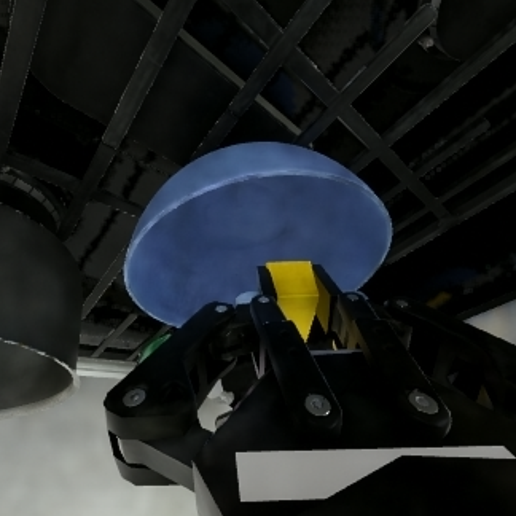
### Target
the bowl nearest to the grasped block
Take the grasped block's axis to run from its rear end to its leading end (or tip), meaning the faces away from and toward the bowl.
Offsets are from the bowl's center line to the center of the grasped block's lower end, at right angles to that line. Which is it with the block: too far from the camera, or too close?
Too far from the camera, 15.1 mm.
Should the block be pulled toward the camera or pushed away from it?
pulled
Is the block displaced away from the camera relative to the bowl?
Yes
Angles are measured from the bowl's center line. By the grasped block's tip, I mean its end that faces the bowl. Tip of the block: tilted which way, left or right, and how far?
3° to the right
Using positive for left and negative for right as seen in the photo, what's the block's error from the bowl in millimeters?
-8.8 mm
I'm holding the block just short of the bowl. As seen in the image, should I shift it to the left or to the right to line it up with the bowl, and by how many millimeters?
To the left, 8.8 mm
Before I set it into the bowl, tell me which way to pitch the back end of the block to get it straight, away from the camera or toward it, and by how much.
Away from the camera by 8°
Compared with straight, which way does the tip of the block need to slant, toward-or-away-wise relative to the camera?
Toward the camera
